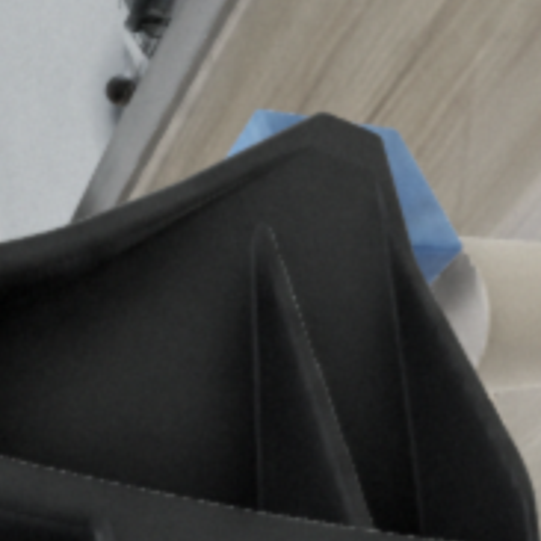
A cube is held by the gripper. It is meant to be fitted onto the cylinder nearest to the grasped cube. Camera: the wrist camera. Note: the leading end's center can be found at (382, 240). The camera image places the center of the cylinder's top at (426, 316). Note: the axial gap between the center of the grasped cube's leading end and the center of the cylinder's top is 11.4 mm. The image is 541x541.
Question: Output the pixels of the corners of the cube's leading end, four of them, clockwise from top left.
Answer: (396, 125), (465, 247), (368, 352), (313, 234)
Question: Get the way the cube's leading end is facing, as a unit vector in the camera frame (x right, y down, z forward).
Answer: [0.82, 0.08, 0.57]
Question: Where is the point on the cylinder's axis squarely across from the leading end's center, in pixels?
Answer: (379, 317)
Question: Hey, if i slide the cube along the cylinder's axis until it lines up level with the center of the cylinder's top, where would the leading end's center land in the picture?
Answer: (429, 243)
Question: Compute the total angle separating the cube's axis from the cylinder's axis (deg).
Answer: 1 degree
